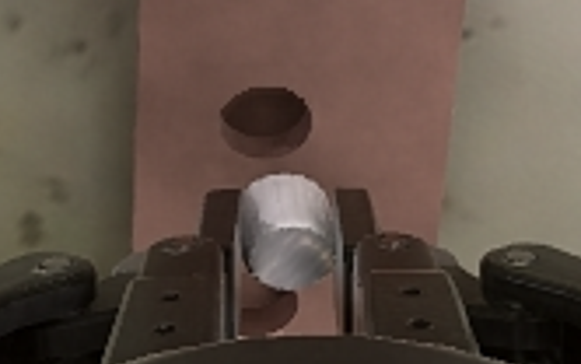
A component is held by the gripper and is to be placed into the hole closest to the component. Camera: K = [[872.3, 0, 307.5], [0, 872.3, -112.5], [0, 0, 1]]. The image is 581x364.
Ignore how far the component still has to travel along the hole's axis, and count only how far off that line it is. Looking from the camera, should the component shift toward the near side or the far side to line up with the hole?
Near side
